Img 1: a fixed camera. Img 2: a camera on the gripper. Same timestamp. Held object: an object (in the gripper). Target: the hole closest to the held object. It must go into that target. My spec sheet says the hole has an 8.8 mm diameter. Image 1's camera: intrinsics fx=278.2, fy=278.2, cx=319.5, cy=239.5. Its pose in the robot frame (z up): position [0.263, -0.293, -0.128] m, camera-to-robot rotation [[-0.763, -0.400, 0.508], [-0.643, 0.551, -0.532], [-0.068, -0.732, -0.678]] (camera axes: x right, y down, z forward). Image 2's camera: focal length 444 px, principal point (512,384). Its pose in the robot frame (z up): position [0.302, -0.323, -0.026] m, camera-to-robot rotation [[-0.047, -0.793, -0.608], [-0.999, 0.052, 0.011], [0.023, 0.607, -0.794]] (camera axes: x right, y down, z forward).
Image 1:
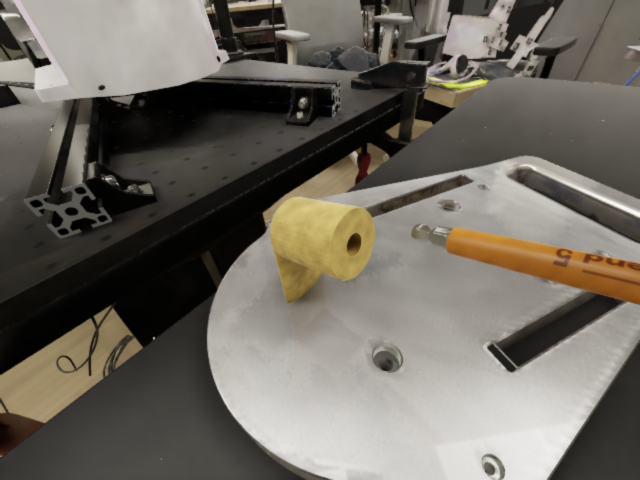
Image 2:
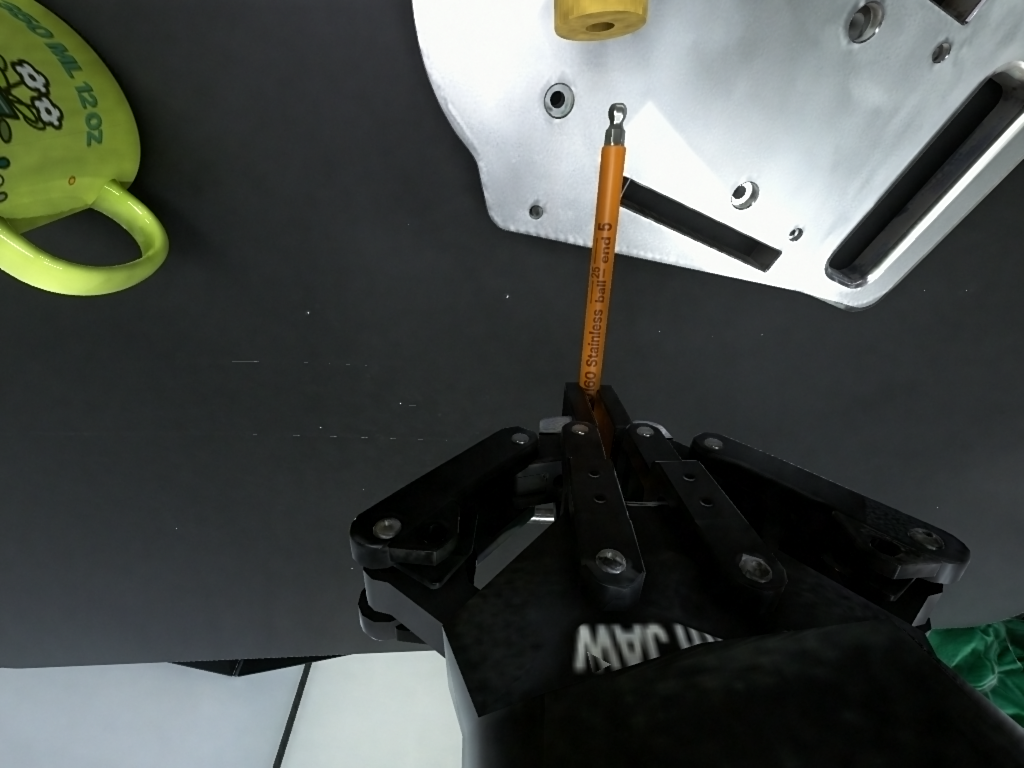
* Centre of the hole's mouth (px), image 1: (354,244)
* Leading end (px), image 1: (414,231)
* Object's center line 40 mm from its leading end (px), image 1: (587,271)
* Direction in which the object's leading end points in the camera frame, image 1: [-0.66, -0.23, 0.71]
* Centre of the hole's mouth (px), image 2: (600,27)
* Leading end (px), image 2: (618,103)
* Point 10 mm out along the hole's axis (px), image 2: (599,66)
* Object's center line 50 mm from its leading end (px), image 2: (601,269)
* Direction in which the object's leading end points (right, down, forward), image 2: [0.03, -0.93, -0.37]
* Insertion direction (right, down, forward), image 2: [-0.05, -0.92, -0.40]
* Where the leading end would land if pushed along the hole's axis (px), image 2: (621,17)
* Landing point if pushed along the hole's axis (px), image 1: (358,220)
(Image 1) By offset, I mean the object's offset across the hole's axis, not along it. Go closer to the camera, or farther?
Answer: Farther.
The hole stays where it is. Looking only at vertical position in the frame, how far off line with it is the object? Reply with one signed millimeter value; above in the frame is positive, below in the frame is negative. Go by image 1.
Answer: +9.0 mm
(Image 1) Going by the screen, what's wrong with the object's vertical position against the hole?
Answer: It's high
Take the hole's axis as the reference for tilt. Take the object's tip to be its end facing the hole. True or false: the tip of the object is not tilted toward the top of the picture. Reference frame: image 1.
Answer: False
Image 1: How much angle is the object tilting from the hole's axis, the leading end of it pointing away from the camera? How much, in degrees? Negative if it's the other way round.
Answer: 5
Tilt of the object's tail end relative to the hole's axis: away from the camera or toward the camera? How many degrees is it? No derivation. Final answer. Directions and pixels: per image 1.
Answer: Toward, 5°
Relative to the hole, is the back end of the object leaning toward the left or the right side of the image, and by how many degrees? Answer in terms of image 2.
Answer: Toward the left side, 4 degrees
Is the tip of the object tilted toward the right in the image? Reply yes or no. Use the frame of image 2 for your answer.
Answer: yes
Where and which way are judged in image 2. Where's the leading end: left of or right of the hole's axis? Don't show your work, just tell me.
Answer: Right
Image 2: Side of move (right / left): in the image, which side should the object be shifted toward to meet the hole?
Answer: Left
